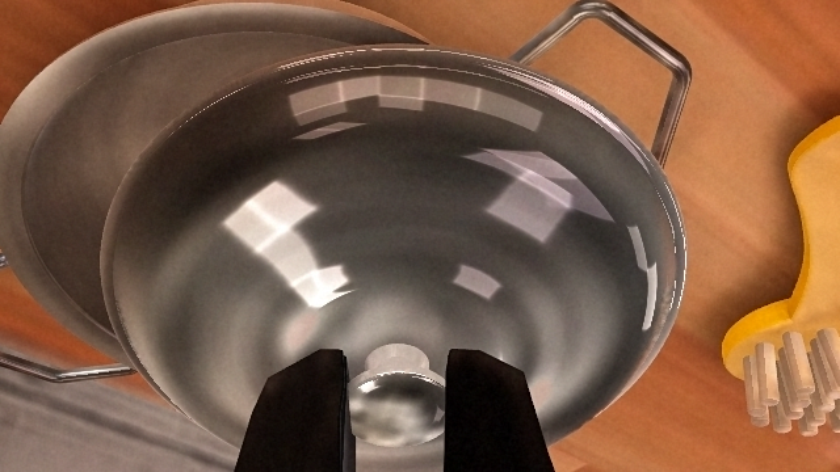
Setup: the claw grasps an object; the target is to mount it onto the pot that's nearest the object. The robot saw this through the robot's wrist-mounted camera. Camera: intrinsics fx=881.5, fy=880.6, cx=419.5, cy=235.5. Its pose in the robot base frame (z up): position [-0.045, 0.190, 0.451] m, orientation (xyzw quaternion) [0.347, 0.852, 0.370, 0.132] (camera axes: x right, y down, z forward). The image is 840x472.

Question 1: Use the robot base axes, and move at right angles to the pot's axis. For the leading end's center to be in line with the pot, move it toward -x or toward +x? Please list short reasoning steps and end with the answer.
Move to the right ≈ -19.1 mm, along [-0.66, 0.75, 0.00]
Move further from the camera ≈ 2.6 mm, along [0.75, 0.66, 0.00]
x: -19.1 × -0.66 + 2.6 × 0.75 = 14.6 mm
=> +x
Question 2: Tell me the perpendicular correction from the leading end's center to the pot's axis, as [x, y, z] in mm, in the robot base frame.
[14.5, -12.7, 0.0]
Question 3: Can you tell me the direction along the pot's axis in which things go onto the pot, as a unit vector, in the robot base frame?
[0.00, 0.00, -1.00]
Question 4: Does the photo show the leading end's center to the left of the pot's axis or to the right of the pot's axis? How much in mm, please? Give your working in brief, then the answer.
Leading end at (397, 302), pot at (283, 249)
Gap along the axis ≈ 12.8 mm
Pushed straight on, it lands at (396, 244)
Its miss has a component of 112.5 px to the right
Scale that way ≈ 5.88 px/mm
Offset = 112.5 / 5.88 = 19.1 mm
=> 19.1 mm right
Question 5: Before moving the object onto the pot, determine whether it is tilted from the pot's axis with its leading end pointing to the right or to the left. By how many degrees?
0°
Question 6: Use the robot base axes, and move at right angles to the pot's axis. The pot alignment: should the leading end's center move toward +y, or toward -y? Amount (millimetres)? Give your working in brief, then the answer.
Move to the right ≈ -19.1 mm, along [-0.66, 0.75, 0.00]
Move further from the camera ≈ 2.6 mm, along [0.75, 0.66, 0.00]
y: -19.1 × 0.75 + 2.6 × 0.66 = -12.6 mm
=> 12.6 mm -y
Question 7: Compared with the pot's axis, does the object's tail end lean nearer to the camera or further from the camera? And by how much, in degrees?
6° nearer
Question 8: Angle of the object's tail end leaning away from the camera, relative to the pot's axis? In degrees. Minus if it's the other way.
-6
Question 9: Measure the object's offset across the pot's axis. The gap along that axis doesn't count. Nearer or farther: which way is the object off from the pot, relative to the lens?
Nearer
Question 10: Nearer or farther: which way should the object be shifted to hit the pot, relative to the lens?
Farther
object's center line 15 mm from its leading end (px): (399, 373)
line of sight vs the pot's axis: 47°
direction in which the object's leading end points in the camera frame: [-0.04, -0.64, 0.77]
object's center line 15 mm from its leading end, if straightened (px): (398, 380)
